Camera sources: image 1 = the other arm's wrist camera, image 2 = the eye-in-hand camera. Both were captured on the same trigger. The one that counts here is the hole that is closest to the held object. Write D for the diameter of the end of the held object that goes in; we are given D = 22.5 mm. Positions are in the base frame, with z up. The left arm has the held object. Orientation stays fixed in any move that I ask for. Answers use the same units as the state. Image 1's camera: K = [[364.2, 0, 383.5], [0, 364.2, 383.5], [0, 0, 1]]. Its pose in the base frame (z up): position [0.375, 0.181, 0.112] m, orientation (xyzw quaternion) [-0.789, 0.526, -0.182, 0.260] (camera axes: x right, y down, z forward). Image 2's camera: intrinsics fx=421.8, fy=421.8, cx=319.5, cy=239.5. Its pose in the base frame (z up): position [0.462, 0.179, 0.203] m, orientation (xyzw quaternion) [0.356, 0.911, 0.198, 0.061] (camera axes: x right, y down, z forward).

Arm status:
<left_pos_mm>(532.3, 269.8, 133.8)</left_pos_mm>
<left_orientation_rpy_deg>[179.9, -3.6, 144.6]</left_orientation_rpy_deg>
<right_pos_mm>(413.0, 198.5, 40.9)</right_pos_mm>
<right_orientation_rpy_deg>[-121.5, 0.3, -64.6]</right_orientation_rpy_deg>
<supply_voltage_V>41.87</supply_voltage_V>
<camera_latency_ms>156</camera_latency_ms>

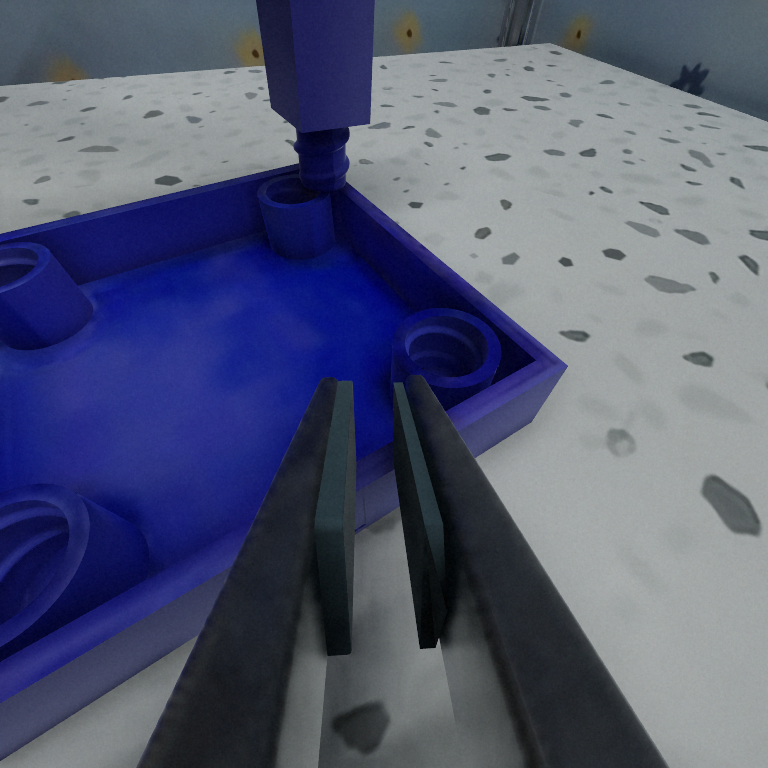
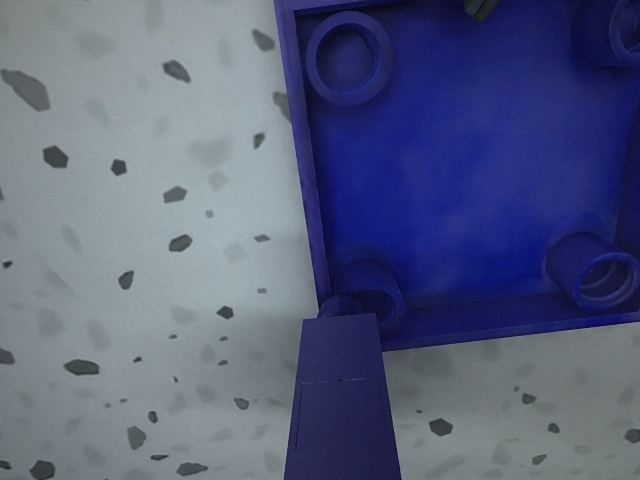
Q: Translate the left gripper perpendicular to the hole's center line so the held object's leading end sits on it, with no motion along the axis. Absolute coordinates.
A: (522.6, 280.0, 133.8)
